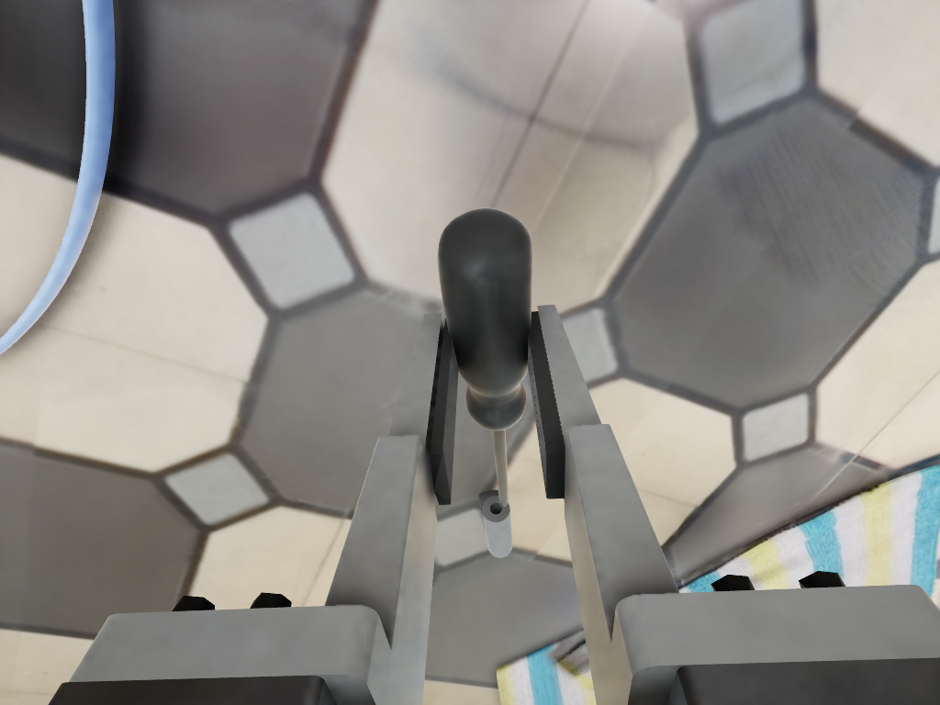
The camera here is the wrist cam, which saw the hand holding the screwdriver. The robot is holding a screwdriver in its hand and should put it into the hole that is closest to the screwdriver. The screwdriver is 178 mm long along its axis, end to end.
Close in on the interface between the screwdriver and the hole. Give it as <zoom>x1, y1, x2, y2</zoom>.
<zoom>450, 440, 550, 540</zoom>
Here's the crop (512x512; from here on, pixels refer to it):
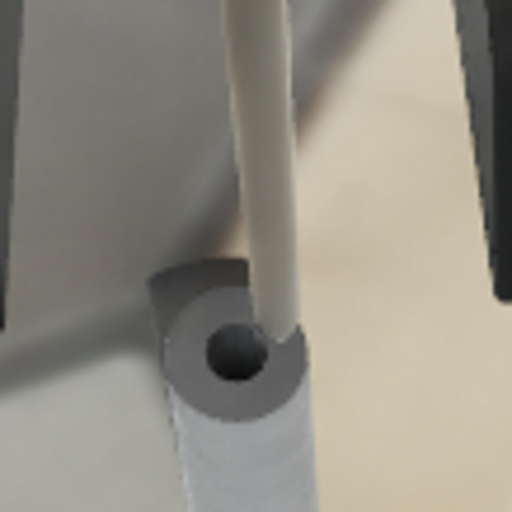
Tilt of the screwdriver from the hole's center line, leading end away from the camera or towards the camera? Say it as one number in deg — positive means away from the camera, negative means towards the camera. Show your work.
If it were straight, the screwdriver would be seen about 24° from end-on
It's seen about 15° from end-on
Its back end leans 24 - 15 = 9° towards the camera, so its leading end points away from the camera
Final answer: 9
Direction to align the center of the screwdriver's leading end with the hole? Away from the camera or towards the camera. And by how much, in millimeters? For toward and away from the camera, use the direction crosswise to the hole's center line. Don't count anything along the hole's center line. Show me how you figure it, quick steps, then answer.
Leading end at [279, 335], hole at [236, 353]
Gap along the axis ≈ 3.6 mm
Pushed straight in, it lands at [281, 351]
Its miss has a component of 2.8 px towards the camera
Scale that way ≈ 10.23 px/mm
Offset = 2.8 / 10.23 = 0.3 mm
Final answer: 0.3 mm away
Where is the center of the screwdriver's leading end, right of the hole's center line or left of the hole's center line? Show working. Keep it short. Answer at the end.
Leading end at [279, 335], hole at [236, 353]
Gap along the axis ≈ 3.6 mm
Pushed straight in, it lands at [281, 351]
Its miss has a component of 44.8 px right
Scale that way ≈ 10.69 px/mm
Offset = 44.8 / 10.69 = 4.2 mm
Final answer: right
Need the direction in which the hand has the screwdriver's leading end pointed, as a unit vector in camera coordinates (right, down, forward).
[0.08, 0.53, 0.85]
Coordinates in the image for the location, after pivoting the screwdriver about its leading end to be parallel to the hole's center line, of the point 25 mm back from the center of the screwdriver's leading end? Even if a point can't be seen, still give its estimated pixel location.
[269, 209]
